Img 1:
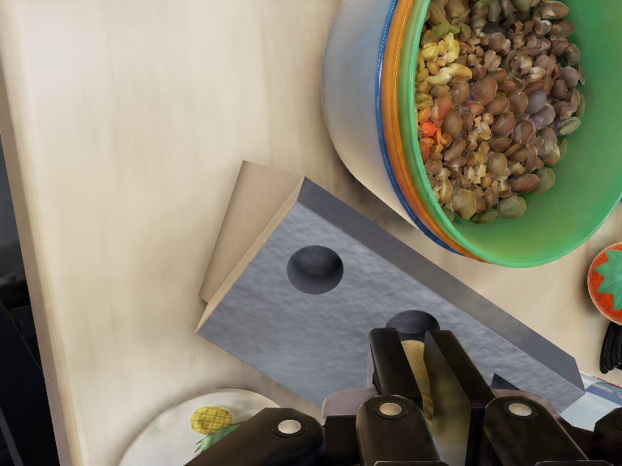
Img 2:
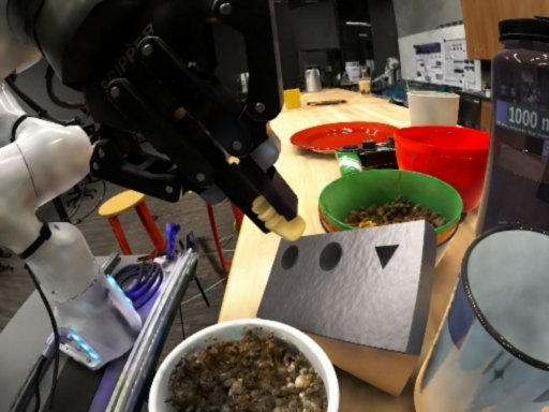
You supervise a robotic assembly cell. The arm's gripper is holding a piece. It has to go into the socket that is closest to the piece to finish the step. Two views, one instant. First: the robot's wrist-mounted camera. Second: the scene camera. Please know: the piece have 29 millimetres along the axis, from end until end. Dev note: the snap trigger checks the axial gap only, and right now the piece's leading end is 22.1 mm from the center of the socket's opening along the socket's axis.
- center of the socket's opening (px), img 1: [411, 333]
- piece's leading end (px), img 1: [407, 358]
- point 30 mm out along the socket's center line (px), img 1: [412, 403]
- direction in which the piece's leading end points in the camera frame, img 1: [0.07, -0.47, 0.88]
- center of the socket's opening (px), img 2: [330, 256]
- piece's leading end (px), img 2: [297, 230]
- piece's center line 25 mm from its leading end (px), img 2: [262, 206]
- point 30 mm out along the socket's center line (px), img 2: [291, 234]
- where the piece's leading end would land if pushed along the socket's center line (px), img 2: [324, 246]
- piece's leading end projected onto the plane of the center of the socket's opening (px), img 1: [408, 309]
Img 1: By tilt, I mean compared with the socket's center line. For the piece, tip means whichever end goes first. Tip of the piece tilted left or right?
Left
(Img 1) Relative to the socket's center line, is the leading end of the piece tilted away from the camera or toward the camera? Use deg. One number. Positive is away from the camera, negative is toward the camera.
1
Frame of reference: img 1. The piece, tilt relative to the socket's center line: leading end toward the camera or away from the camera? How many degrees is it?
away, 1°
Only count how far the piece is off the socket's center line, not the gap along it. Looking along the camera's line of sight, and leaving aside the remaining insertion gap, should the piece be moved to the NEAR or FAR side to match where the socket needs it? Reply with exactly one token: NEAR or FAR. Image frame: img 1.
FAR
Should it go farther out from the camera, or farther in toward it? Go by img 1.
Farther out from the camera, 8.6 mm.
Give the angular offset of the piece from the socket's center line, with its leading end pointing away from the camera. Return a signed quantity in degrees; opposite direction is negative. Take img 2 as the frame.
0
